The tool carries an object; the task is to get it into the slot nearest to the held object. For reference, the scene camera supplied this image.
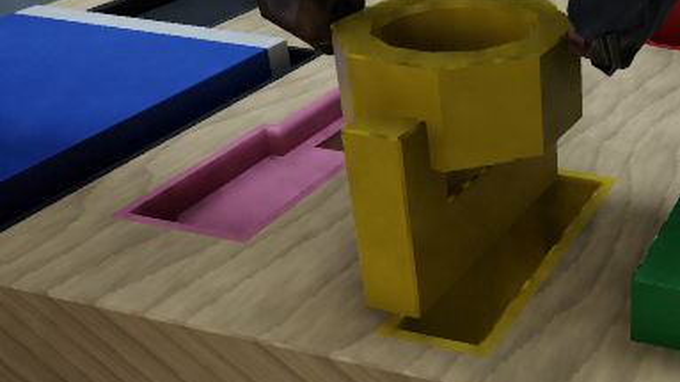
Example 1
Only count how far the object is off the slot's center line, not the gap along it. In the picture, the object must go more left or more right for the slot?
More right

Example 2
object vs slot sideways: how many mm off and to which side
4.9 mm, left

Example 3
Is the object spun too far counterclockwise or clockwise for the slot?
Clockwise

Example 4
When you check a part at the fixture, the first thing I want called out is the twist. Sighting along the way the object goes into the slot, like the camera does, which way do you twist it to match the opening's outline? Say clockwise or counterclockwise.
counterclockwise

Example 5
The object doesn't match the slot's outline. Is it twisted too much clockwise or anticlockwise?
clockwise

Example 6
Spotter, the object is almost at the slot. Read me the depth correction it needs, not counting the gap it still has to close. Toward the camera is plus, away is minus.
+2.1 mm

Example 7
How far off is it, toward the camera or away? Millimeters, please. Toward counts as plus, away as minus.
-2.1 mm
